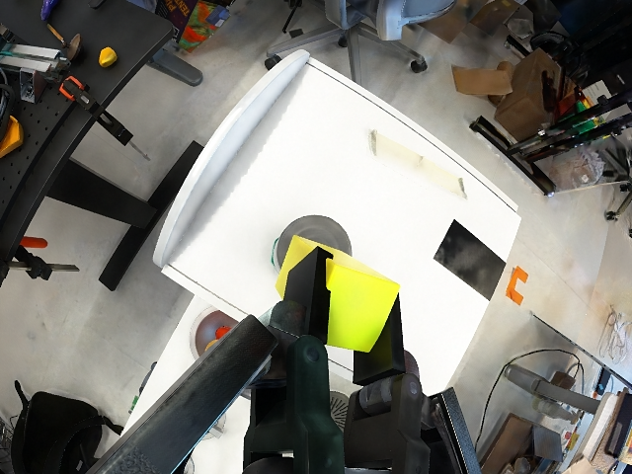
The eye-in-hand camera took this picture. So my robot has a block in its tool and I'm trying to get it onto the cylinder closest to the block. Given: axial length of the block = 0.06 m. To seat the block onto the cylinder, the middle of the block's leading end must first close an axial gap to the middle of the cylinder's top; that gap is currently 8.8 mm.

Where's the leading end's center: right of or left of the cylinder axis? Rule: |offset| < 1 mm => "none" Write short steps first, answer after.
Leading end at (308, 268), cylinder at (314, 254)
Gap along the axis ≈ 8.8 mm
Pushed straight on, it lands at (306, 268)
Its miss has a component of 7.5 px left
Scale that way ≈ 1.78 px/mm
Offset = 7.5 / 1.78 = 4.2 mm
Final answer: left
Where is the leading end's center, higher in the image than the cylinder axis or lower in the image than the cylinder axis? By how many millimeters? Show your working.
Leading end at (308, 268), cylinder at (314, 254)
Gap along the axis ≈ 8.8 mm
Pushed straight on, it lands at (306, 268)
Its miss has a component of 14.5 px down in the image
Scale that way ≈ 1.8 px/mm
Offset = 14.5 / 1.8 = 8.1 mm
Final answer: lower, 8.1 mm
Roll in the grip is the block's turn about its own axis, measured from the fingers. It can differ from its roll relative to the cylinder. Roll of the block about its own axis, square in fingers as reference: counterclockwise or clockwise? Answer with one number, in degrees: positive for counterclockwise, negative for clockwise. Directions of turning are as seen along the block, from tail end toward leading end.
10
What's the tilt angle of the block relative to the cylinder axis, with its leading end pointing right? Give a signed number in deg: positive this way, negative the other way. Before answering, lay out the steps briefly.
Leading end at (308, 268)
50 mm back along its center line: (344, 303)
If it were straight, that would be at (327, 270)
The difference has a component of 18.6 px right
At about 2.56 px/mm, that's 18.6 / 2.56 = 7.3 mm
Its tail end leans asin(7.3 / 50) = 8° that way, so its leading end points left
Final answer: -8
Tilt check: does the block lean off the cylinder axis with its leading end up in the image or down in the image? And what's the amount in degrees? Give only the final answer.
up, 15°
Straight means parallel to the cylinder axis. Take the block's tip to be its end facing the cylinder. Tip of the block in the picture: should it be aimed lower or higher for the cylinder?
lower
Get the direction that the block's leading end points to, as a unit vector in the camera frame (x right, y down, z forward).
[-0.30, -0.18, 0.94]
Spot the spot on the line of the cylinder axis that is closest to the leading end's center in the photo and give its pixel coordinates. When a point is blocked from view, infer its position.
(316, 253)
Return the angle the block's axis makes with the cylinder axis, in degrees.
17°
